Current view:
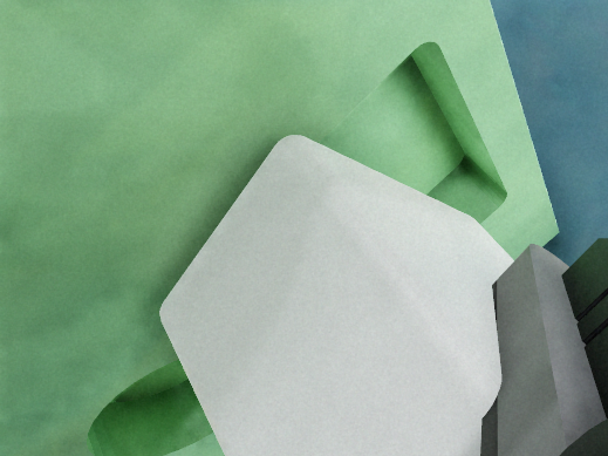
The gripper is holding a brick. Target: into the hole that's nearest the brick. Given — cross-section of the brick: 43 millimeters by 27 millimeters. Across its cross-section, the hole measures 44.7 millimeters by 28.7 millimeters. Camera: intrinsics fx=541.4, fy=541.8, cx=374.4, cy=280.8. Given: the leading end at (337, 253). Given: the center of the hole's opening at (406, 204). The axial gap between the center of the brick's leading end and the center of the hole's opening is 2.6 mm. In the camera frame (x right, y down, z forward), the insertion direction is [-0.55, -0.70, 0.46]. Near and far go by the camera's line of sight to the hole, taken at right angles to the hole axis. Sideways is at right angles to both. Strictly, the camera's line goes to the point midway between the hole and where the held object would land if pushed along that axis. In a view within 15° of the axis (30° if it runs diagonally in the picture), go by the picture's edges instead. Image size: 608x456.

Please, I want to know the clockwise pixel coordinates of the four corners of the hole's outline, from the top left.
(244, 214), (432, 32), (509, 197), (391, 303)

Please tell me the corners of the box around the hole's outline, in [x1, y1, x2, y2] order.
[244, 32, 509, 303]

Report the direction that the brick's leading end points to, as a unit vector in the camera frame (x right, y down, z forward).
[-0.53, -0.71, 0.46]

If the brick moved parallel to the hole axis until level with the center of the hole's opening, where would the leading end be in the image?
(328, 241)

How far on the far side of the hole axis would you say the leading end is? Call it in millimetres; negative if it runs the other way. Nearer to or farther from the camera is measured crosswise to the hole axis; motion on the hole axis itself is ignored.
-5.8

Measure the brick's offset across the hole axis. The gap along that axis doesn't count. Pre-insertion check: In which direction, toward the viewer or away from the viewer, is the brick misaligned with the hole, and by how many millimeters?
Toward the viewer, 5.8 mm

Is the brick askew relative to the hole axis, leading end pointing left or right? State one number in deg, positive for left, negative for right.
-1

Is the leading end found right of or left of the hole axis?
left

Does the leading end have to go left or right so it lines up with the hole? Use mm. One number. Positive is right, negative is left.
11.9

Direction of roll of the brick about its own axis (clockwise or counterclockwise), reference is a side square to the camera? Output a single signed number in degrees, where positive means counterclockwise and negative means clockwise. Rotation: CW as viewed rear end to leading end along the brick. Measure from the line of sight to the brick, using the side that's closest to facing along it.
25

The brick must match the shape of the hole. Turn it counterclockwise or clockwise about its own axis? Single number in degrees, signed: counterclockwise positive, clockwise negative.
-14

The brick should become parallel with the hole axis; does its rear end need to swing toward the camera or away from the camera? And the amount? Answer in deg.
0°
